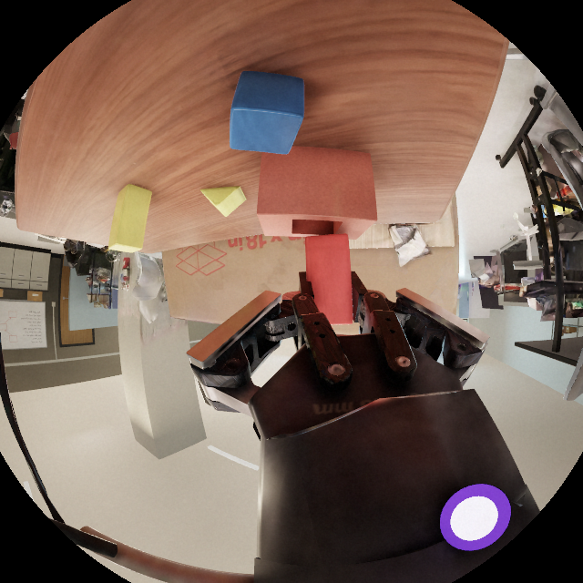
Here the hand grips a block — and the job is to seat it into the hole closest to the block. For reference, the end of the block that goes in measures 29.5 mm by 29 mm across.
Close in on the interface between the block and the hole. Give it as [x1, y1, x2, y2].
[260, 180, 410, 330]
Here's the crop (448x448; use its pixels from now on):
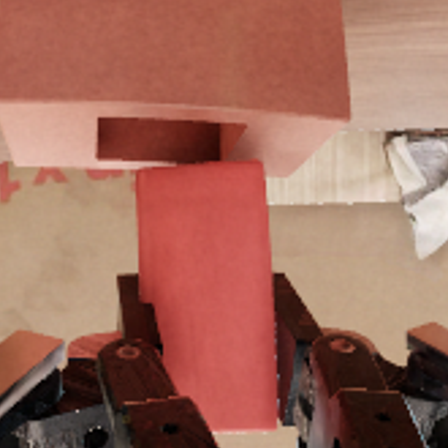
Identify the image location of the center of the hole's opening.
(165, 142)
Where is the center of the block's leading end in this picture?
(202, 177)
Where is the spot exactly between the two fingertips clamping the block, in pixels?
(197, 308)
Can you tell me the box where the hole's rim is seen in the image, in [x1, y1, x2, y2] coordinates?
[95, 116, 249, 165]
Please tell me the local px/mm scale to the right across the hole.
4.3
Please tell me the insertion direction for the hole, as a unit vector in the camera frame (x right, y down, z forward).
[0.03, -1.00, 0.04]
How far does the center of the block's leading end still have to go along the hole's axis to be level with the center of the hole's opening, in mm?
6 mm
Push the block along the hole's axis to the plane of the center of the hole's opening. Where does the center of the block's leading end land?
(202, 154)
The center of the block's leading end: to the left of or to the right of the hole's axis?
right
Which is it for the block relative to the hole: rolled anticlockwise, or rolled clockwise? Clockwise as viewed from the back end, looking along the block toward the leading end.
anticlockwise
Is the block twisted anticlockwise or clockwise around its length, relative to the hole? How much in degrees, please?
anticlockwise, 13.0°
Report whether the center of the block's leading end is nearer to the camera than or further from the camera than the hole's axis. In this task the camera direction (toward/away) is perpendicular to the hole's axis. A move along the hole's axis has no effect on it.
further
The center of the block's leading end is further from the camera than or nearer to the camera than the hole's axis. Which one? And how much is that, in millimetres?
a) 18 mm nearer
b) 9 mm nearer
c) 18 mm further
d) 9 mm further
d
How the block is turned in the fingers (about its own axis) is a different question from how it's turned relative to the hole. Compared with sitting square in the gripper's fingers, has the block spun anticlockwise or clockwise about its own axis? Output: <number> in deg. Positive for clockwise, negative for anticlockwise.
-12.9
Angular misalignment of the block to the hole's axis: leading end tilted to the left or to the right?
left
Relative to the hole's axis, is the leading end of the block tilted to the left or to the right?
left
